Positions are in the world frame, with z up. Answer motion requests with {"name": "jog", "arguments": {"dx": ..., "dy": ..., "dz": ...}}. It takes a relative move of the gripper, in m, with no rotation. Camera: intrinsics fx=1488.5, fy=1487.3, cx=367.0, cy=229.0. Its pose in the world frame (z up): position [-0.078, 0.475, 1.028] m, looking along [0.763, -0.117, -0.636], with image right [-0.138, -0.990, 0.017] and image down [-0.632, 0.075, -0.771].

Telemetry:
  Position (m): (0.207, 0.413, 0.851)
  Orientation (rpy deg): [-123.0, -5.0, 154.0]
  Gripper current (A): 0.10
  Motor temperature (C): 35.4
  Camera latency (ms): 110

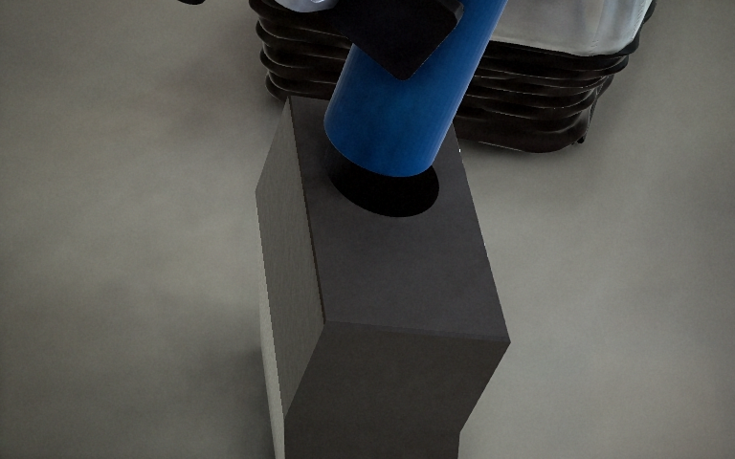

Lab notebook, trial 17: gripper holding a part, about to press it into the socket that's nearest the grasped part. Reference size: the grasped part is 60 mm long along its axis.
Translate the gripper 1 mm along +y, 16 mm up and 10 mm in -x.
{"name": "jog", "arguments": {"dx": -0.010, "dy": 0.001, "dz": 0.016}}
